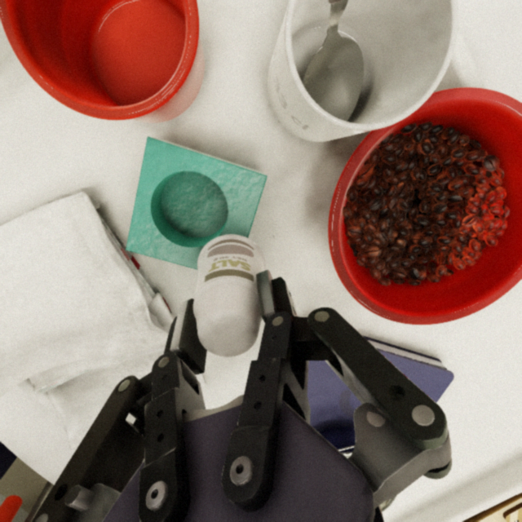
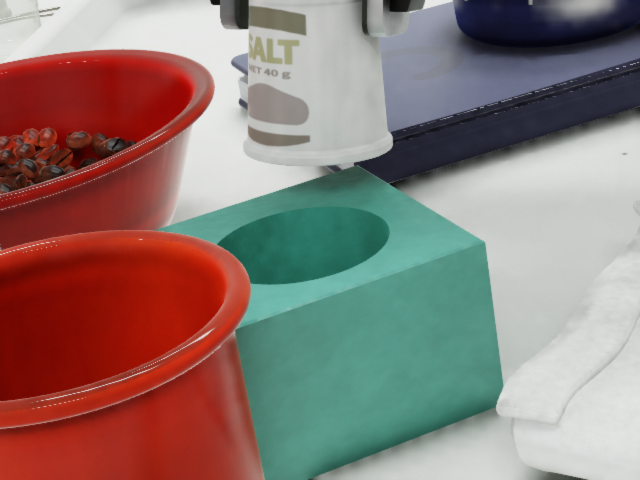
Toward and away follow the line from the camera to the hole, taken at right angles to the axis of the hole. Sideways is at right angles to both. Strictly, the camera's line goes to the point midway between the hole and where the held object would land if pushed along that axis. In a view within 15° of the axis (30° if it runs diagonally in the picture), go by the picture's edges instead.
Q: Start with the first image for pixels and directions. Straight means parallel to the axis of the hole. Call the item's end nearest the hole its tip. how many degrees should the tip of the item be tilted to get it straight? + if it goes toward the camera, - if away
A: -8°
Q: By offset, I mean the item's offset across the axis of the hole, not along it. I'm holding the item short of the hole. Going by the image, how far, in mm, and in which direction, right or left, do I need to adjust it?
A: 40 mm, left
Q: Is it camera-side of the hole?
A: No.
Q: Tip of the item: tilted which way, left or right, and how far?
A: 4° to the left
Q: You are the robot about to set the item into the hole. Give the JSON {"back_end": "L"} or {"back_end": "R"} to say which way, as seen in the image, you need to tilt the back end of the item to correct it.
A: {"back_end": "L"}
